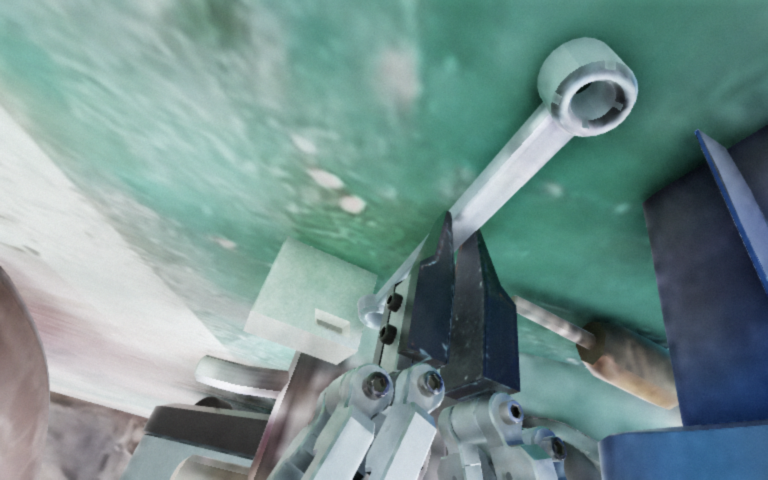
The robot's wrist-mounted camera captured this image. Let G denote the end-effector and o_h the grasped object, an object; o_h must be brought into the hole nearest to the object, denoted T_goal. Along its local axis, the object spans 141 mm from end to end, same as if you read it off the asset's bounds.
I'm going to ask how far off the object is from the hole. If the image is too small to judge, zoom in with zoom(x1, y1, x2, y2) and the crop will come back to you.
zoom(290, 270, 430, 410)
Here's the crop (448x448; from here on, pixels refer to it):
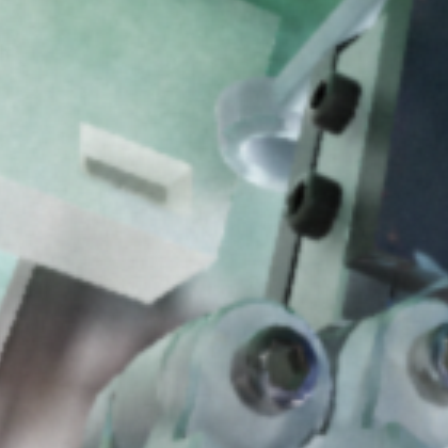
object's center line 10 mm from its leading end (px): (282,136)
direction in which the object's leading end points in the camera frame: [-0.46, 0.60, 0.65]
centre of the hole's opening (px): (135,170)
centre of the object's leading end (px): (252,166)
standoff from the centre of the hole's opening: 13.5 mm

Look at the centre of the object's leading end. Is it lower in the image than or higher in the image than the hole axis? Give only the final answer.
lower

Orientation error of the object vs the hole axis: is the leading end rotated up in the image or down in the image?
down

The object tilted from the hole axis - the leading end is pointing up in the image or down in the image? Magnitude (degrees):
10.4° down

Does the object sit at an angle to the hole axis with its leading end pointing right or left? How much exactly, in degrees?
4.2° left

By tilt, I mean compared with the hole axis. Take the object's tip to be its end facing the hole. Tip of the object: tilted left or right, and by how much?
Left by 4.2°
